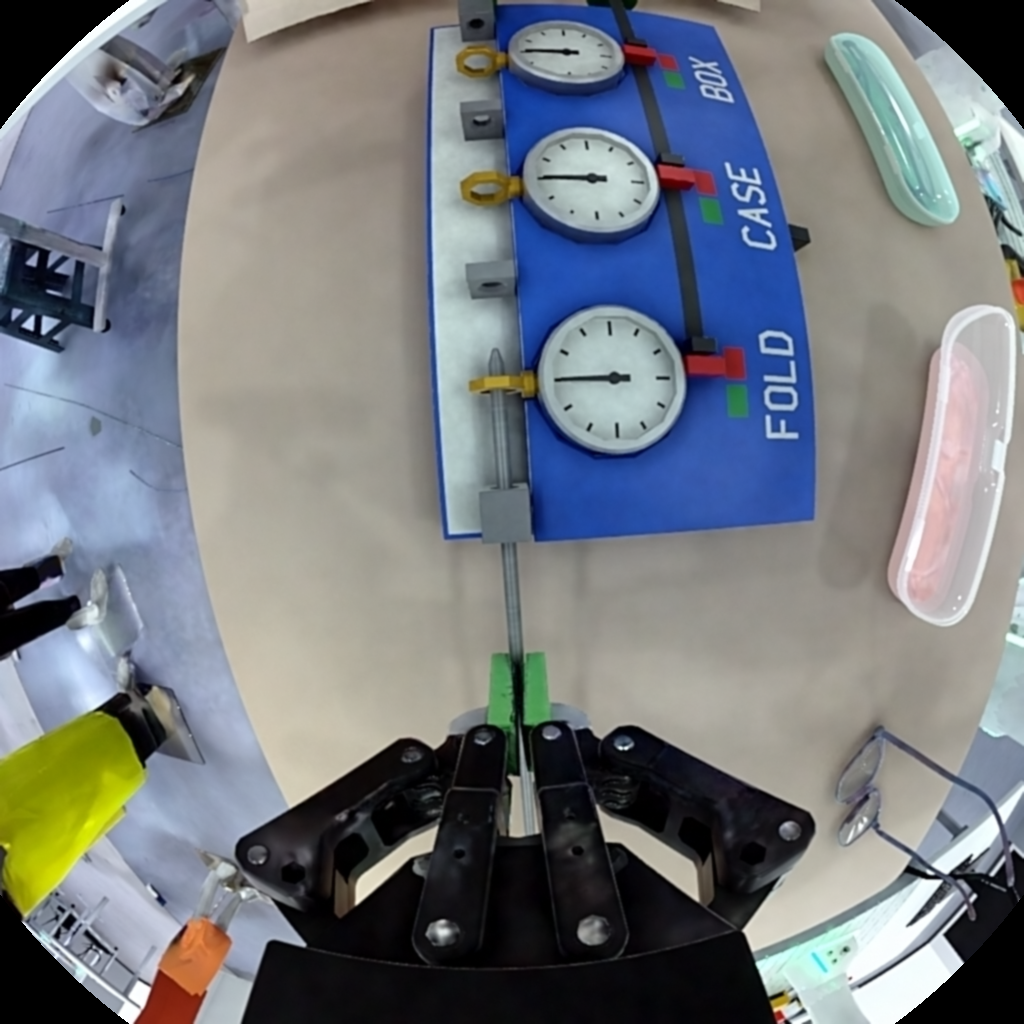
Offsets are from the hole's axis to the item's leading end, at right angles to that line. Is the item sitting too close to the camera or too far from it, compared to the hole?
Too close
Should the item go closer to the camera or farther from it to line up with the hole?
Farther
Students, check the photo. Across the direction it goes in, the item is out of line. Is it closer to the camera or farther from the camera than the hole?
Closer
